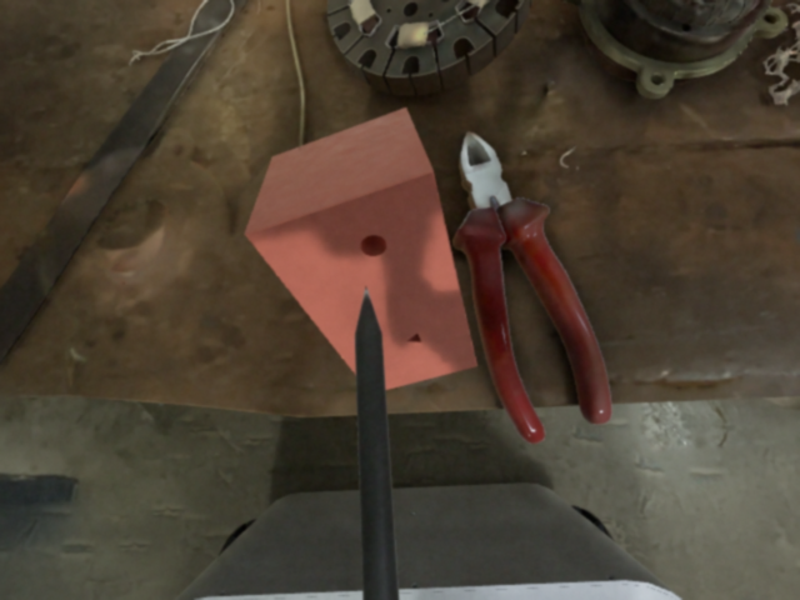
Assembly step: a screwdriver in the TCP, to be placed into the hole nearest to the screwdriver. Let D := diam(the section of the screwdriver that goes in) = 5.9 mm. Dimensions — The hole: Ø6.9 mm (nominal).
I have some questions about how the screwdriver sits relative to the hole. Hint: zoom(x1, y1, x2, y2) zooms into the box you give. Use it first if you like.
zoom(250, 160, 520, 430)
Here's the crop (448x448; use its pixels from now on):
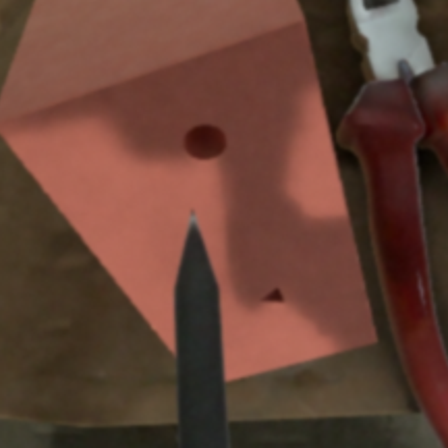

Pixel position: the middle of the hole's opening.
(205, 142)

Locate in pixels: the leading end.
(192, 206)

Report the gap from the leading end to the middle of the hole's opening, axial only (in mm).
15 mm

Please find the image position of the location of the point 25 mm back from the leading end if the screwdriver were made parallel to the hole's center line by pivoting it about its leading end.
(203, 366)

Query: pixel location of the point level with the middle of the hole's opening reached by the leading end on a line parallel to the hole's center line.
(187, 140)

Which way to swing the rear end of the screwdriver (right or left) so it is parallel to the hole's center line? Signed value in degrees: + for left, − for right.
-1

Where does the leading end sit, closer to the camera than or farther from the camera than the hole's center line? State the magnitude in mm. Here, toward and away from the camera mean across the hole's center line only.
closer, 1 mm

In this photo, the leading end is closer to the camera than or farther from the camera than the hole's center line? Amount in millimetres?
closer, 1 mm

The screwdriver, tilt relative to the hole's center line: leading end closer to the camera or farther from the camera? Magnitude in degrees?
closer, 22°

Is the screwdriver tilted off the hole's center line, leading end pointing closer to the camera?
yes
